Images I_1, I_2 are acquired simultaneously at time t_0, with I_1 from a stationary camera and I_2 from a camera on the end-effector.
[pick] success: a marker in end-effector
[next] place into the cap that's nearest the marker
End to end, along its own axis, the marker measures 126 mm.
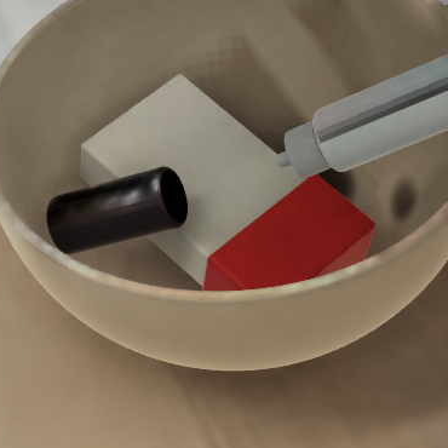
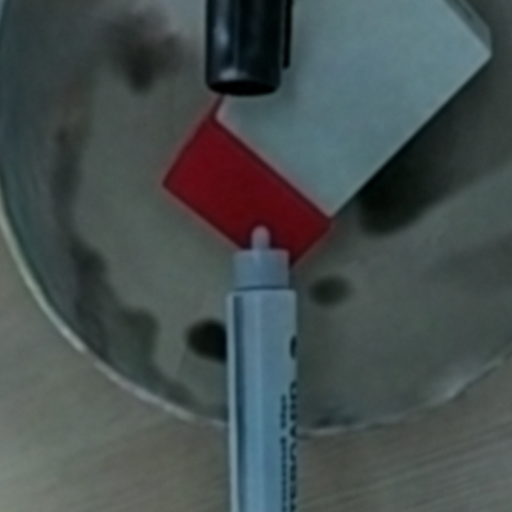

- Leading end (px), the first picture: x=277, y=162
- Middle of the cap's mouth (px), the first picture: x=174, y=196
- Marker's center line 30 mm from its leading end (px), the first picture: x=396, y=113
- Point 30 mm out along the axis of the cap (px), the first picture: x=293, y=164
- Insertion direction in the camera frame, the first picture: [-0.85, 0.20, 0.49]
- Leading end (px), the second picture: x=260, y=226
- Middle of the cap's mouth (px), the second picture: x=243, y=89
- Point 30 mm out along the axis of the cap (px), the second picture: x=239, y=252
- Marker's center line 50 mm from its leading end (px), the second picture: x=263, y=461
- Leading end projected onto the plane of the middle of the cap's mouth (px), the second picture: x=265, y=91
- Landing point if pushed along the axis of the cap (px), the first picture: x=180, y=188
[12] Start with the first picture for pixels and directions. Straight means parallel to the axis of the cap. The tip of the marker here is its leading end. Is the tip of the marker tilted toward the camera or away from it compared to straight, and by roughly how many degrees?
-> Away from the camera, 2°
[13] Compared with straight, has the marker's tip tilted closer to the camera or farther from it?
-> Farther from the camera.
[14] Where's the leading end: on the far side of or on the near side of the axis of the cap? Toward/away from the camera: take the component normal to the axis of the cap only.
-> Far side
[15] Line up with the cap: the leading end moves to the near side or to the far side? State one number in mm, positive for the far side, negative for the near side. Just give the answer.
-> -4.5
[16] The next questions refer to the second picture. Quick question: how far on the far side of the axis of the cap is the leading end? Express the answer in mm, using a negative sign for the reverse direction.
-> 1.7
